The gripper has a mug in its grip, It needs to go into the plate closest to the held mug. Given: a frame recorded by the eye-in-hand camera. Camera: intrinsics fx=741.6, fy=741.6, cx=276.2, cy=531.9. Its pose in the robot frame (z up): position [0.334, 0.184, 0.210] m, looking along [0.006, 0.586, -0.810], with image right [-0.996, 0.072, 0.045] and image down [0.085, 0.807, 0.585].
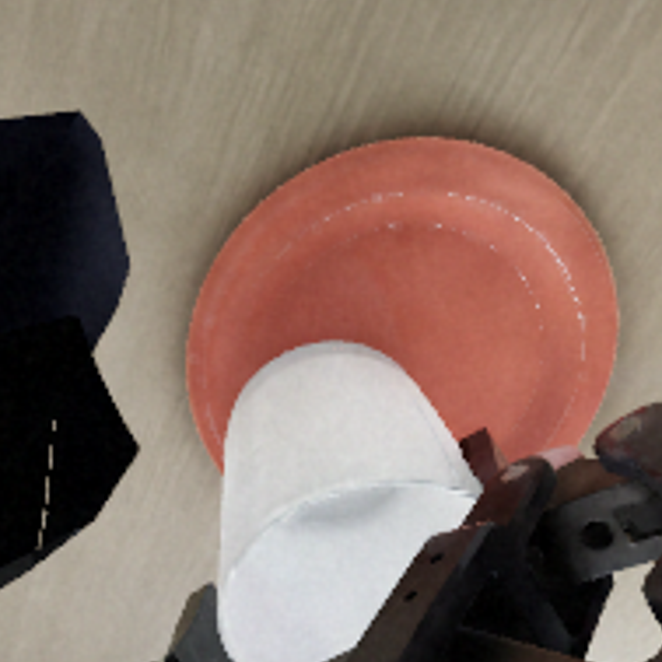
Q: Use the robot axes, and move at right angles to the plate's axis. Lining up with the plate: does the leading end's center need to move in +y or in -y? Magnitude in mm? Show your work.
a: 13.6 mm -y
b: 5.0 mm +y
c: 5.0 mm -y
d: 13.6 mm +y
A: Move right ≈ 28.5 mm, along [-0.96, -0.26, 0.00]
Move away from the camera ≈ -6.4 mm, along [-0.26, 0.96, 0.00]
y: 28.5 × -0.26 + -6.4 × 0.96 = -13.6 mm
Final answer: a
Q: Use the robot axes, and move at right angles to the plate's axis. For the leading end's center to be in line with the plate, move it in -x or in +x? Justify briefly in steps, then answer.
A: Move right ≈ 28.5 mm, along [-0.96, -0.26, 0.00]
Move away from the camera ≈ -6.4 mm, along [-0.26, 0.96, 0.00]
x: 28.5 × -0.96 + -6.4 × -0.26 = -25.7 mm
Final answer: -x
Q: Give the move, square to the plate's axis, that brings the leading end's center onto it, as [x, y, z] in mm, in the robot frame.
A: [-25.8, -13.7, 0.0]
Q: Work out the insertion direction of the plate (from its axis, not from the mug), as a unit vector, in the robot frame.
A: [0.00, 0.00, -1.00]
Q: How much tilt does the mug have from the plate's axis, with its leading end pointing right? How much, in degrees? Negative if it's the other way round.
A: -1
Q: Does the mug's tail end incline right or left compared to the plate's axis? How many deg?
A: right, 1 deg
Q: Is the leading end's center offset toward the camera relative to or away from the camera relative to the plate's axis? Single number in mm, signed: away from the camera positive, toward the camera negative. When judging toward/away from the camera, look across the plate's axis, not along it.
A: +6.4
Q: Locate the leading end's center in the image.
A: [325, 435]
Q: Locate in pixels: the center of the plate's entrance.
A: [404, 384]
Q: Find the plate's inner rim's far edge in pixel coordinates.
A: [441, 520]
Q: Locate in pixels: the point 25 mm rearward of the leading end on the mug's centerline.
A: [336, 476]
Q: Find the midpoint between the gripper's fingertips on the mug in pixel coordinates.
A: [351, 535]
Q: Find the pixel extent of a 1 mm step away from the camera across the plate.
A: 2.8
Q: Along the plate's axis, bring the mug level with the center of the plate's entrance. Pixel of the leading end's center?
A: [324, 430]
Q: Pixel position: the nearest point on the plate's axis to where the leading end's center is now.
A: [406, 389]
